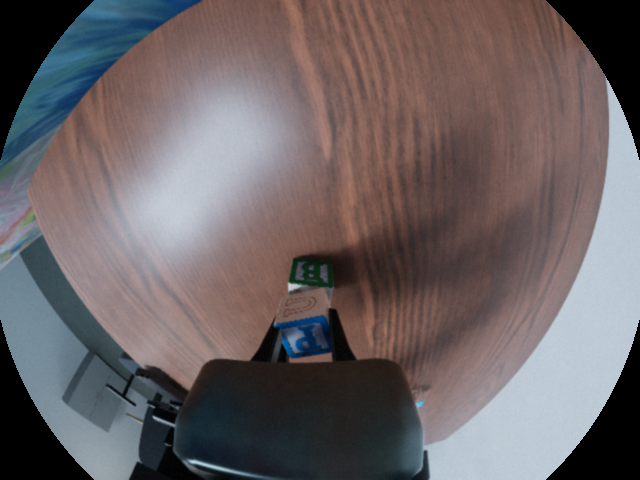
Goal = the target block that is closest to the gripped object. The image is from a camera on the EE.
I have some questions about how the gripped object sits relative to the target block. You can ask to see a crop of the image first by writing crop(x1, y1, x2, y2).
crop(260, 270, 370, 380)
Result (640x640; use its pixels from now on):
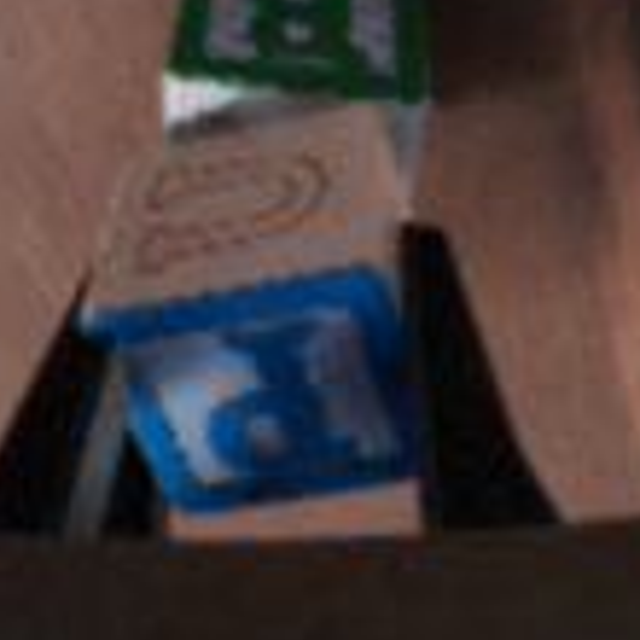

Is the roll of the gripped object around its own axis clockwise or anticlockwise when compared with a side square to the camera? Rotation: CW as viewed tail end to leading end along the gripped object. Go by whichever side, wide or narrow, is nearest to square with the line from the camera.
Anticlockwise

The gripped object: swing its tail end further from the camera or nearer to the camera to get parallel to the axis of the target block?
Further

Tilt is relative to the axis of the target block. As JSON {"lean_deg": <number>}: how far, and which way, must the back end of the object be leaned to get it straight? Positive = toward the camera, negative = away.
{"lean_deg": -10}

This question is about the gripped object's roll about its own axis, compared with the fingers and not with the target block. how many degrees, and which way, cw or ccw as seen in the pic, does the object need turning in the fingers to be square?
11° cw

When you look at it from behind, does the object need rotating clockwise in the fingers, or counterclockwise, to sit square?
clockwise

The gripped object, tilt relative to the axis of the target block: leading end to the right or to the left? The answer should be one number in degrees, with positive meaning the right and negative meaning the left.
+1

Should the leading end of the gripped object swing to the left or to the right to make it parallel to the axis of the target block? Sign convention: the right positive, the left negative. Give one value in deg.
-1

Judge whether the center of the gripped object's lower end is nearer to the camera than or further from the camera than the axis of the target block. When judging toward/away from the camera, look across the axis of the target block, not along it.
Further

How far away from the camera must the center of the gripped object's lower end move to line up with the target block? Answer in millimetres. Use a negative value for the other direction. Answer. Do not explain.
-3.0

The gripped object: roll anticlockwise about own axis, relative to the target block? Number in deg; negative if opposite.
+22

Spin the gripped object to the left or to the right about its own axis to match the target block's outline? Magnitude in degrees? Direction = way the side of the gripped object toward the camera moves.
22 degrees right
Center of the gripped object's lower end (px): (284, 229)
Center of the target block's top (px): (286, 181)
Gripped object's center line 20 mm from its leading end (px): (274, 339)
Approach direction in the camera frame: [0.02, -0.49, 0.87]
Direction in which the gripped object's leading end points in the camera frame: [0.01, -0.33, 0.94]
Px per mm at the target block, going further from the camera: 5.8
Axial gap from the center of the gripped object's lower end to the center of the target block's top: 5.1 mm
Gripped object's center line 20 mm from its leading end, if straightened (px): (274, 361)
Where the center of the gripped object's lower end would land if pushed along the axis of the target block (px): (286, 198)
